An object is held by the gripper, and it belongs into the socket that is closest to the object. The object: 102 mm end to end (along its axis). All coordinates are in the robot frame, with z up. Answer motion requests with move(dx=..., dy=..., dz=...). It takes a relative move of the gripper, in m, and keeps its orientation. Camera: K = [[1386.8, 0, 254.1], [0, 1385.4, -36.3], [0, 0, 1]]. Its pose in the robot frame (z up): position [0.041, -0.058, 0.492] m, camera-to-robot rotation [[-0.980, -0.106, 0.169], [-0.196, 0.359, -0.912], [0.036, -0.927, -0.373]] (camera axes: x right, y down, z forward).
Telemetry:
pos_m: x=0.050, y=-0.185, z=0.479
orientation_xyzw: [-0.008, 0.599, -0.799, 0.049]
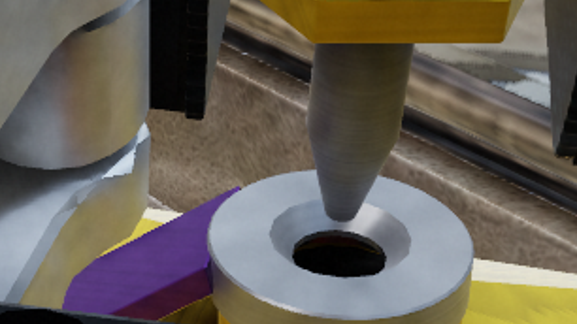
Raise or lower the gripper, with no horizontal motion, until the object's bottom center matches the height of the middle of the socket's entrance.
move(dx=0.000, dy=0.000, dz=-0.004)

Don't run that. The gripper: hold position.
move(dx=0.000, dy=0.000, dz=0.000)
